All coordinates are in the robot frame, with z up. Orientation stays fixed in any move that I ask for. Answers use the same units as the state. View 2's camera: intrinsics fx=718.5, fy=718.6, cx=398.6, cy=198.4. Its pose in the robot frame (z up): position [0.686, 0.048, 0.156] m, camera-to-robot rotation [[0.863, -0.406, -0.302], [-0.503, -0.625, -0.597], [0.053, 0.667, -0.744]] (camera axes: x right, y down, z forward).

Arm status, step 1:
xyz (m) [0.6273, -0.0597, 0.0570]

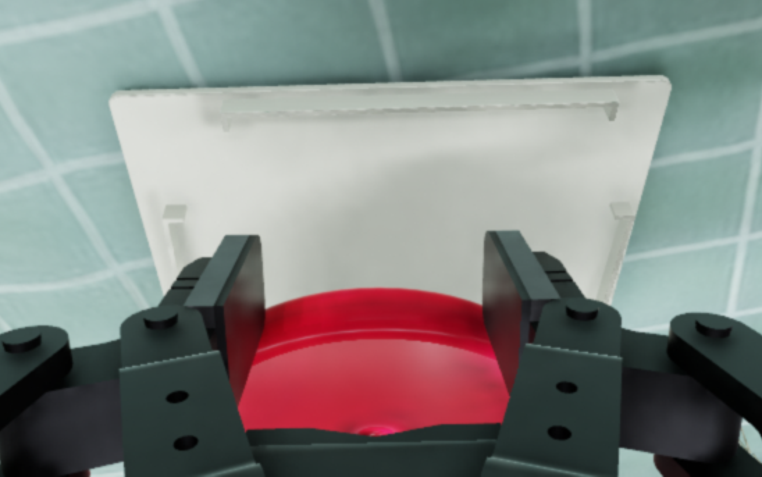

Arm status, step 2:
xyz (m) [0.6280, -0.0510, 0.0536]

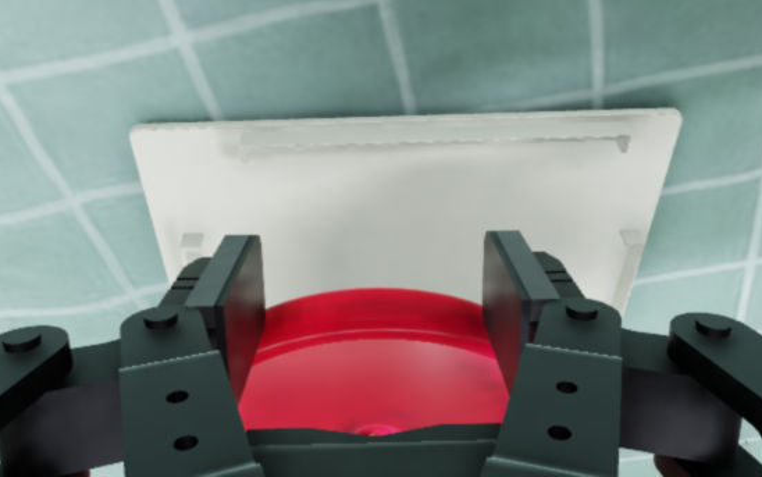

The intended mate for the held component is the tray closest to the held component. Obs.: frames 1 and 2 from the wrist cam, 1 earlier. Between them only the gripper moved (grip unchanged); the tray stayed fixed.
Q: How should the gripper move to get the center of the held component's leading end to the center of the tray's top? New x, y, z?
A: [0.6437, -0.0451, 0.0146]
